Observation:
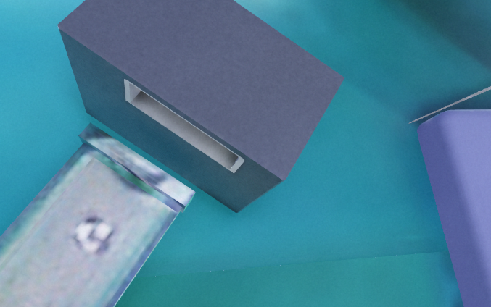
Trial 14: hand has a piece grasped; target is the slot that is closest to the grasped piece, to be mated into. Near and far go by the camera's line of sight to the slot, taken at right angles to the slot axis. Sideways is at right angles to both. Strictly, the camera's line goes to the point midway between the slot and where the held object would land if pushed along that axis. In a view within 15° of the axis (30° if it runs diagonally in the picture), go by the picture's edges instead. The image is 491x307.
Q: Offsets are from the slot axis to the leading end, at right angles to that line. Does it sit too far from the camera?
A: Yes.
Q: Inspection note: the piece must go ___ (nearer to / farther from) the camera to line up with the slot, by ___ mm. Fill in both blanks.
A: Nearer to, 11 mm
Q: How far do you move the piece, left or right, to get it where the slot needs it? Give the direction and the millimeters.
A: 3 mm right
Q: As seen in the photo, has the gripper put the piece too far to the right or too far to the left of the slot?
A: It has put it too far to the left.
